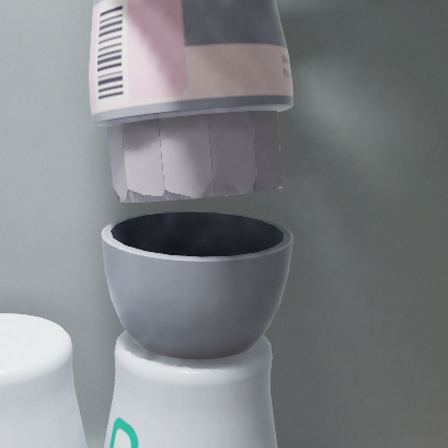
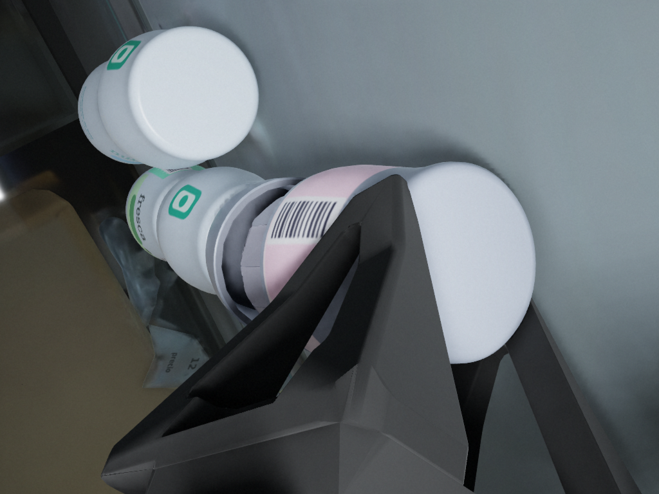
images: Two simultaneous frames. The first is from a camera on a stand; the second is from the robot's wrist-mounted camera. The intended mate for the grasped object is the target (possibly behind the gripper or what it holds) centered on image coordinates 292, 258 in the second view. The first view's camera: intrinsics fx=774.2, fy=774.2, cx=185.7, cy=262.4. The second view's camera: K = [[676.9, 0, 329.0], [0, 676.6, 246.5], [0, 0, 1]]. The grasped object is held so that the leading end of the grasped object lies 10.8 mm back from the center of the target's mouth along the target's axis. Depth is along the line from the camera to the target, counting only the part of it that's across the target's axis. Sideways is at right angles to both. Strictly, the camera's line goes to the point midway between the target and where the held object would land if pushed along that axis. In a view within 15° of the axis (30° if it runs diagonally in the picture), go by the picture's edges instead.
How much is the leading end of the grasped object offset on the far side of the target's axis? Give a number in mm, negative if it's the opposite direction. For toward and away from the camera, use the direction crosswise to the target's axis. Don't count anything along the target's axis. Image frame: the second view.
0
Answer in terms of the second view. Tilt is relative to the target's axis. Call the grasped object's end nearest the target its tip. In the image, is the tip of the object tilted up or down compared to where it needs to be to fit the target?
down
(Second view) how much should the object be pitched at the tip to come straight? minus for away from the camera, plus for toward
-3.0°
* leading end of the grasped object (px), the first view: [199, 194]
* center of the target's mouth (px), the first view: [197, 232]
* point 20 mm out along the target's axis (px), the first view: [199, 161]
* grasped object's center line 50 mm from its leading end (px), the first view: [183, 7]
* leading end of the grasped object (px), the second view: [306, 264]
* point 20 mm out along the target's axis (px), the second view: [318, 268]
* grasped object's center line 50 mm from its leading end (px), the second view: [407, 262]
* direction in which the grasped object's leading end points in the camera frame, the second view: [-0.54, 0.03, 0.84]
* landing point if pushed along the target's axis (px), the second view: [293, 259]
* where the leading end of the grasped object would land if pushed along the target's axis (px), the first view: [198, 232]
